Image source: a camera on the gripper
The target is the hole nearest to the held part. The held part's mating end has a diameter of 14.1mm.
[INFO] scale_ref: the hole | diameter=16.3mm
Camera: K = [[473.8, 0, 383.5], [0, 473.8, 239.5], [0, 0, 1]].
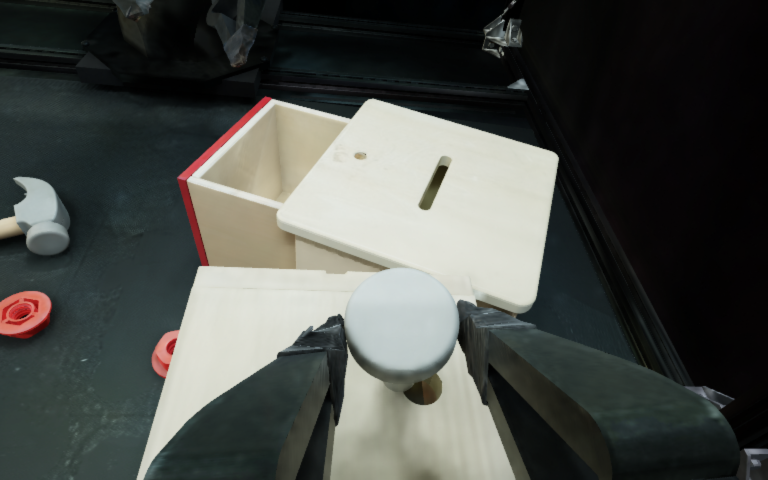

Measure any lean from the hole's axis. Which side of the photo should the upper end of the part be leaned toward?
The right.
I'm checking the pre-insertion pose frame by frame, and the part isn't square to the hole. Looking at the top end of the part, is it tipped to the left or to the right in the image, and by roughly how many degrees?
To the left, about 3.2°
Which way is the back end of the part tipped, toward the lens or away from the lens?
Toward the lens
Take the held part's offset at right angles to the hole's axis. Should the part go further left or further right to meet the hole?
right
